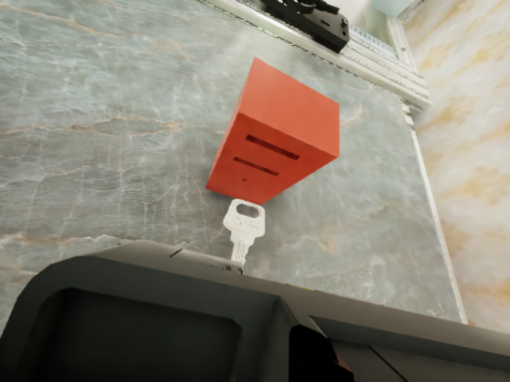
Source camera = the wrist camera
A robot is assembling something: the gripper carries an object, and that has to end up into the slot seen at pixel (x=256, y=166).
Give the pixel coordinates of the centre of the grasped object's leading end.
[249, 202]

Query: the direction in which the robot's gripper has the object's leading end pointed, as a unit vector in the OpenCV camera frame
[0.18, -0.90, 0.40]

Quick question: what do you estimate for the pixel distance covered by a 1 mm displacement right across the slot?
1.8

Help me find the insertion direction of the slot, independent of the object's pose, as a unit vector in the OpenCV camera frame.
[0.18, -0.90, 0.40]

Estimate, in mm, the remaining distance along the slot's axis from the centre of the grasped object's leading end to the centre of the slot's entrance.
17.2 mm

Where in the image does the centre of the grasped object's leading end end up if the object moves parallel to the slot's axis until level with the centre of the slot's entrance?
[254, 177]

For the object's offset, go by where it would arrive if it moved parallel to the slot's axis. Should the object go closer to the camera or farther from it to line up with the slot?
Closer

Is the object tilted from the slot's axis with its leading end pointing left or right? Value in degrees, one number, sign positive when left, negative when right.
0

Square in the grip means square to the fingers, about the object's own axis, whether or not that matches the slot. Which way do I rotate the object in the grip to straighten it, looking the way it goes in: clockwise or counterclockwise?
counterclockwise

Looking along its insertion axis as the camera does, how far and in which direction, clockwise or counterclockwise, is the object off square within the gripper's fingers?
It's 12° clockwise off square in the fingers.
